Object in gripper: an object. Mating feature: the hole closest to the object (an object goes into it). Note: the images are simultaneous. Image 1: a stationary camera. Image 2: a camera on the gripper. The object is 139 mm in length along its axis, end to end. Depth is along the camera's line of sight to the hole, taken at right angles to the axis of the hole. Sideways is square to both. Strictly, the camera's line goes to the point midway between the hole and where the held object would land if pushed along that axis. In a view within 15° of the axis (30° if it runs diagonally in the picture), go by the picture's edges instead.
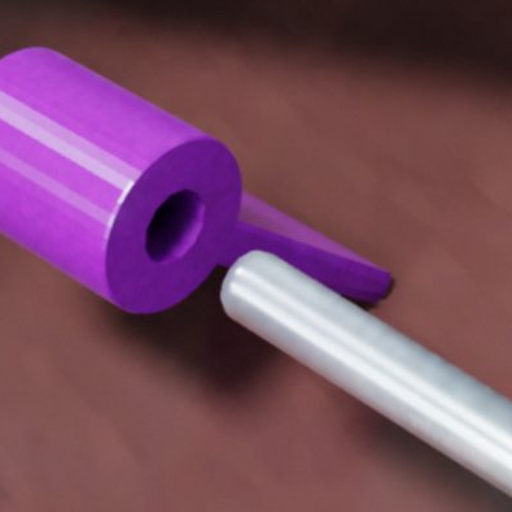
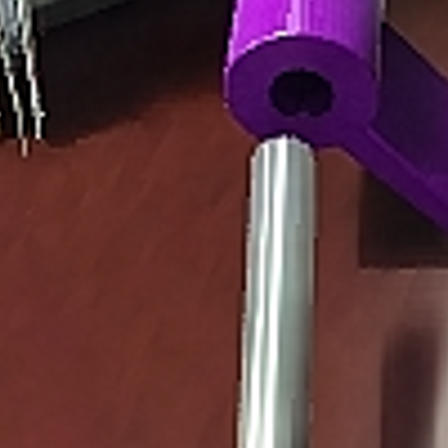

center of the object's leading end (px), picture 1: [236, 276]
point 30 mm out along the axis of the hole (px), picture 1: [337, 322]
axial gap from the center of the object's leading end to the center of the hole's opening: 14 mm
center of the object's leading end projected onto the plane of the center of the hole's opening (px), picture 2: [290, 93]
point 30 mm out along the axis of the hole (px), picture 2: [288, 224]
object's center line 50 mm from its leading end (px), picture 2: [275, 422]
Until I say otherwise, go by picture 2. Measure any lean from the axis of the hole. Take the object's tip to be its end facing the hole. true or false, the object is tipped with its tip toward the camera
true
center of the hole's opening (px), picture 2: [301, 94]
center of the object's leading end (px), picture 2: [284, 149]
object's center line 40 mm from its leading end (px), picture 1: [479, 428]
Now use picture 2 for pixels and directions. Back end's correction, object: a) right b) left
b
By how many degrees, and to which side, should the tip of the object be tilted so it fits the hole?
3.3° to the right
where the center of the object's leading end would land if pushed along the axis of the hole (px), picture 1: [165, 234]
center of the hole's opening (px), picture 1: [175, 227]
